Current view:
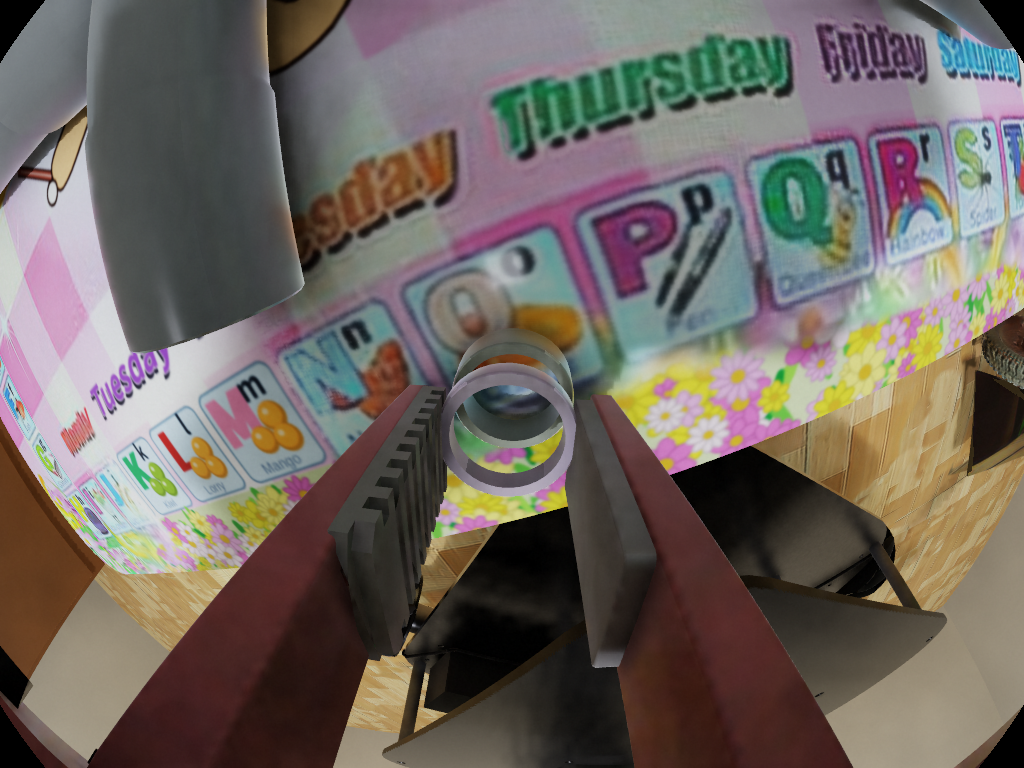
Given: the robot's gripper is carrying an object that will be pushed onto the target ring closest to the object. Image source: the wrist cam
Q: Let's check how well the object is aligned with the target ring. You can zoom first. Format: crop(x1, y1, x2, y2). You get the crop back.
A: crop(350, 260, 620, 530)
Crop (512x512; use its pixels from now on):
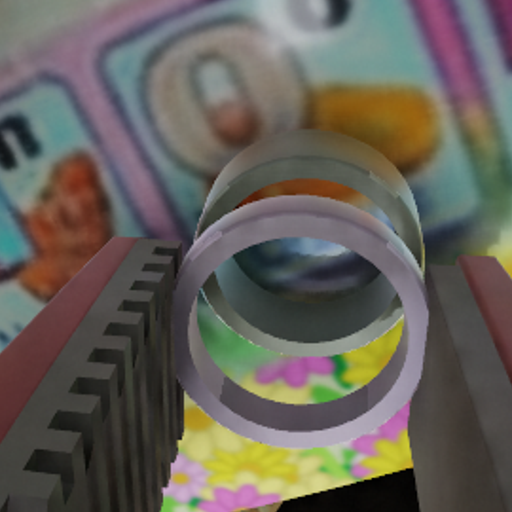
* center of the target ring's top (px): [308, 265]
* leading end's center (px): [299, 316]
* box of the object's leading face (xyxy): [173, 193, 428, 423]
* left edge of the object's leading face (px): [172, 305]
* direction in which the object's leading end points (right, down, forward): [0.03, -0.35, 0.94]
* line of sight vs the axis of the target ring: 30 degrees
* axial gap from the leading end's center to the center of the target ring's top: 10.2 mm
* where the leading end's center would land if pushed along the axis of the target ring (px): [304, 262]
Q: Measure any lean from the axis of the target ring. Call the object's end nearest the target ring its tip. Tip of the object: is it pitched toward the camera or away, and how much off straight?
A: Away, 7°
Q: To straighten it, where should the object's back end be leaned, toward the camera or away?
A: It should be leaned away from the camera.
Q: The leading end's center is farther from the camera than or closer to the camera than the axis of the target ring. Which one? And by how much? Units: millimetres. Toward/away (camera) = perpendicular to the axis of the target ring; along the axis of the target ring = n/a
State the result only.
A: closer, 0.3 mm
